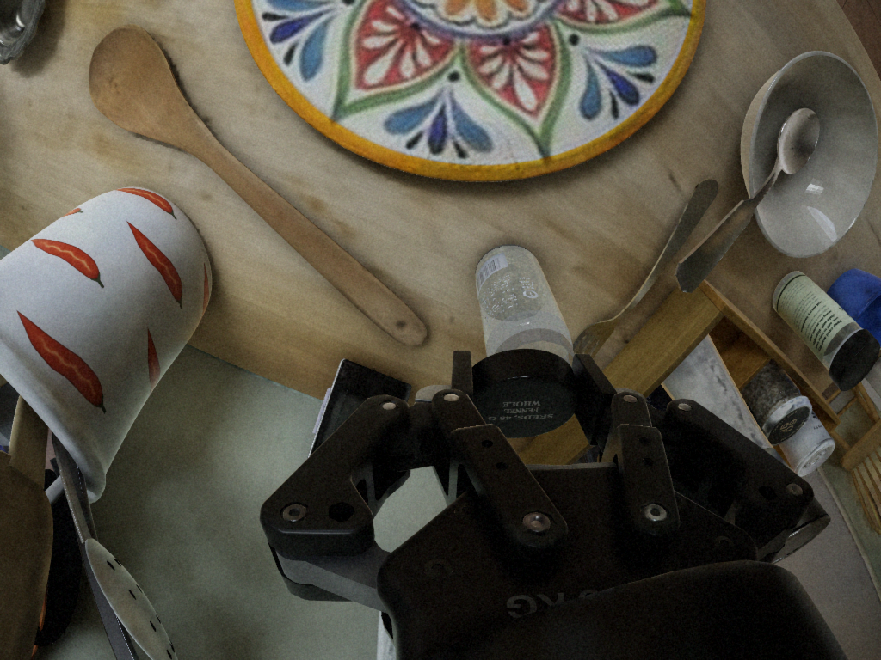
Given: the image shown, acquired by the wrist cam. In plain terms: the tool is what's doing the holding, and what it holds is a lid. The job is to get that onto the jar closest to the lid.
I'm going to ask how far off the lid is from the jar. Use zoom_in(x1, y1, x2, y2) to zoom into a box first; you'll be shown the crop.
zoom_in(370, 230, 620, 480)
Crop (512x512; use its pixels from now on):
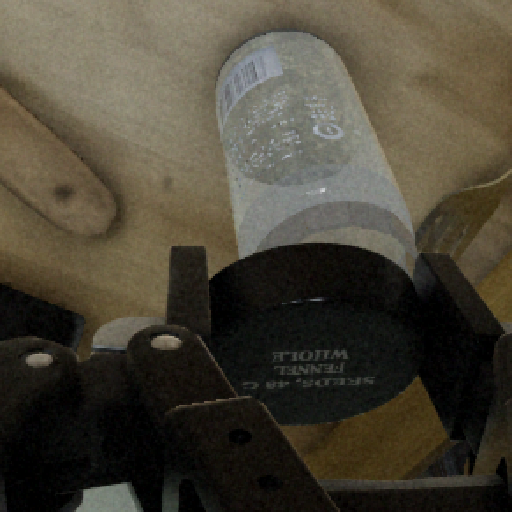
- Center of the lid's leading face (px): (304, 316)
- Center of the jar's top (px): (339, 290)
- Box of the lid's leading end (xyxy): [191, 241, 417, 376]
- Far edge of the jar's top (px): (351, 347)
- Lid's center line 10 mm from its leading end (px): (308, 357)
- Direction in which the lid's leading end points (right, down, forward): [0.05, -0.73, 0.68]
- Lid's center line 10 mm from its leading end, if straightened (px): (312, 351)
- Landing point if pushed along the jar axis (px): (290, 251)
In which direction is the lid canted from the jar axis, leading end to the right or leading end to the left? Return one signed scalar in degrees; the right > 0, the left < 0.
6
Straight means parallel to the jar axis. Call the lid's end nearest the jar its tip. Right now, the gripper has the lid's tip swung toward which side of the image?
Right
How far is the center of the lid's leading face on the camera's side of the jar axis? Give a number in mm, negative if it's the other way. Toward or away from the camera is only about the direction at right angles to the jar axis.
16
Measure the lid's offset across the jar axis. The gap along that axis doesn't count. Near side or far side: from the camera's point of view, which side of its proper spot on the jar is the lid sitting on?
Near side
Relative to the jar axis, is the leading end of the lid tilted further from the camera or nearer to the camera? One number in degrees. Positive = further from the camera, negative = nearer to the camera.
-9
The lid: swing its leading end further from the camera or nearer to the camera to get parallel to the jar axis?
Further
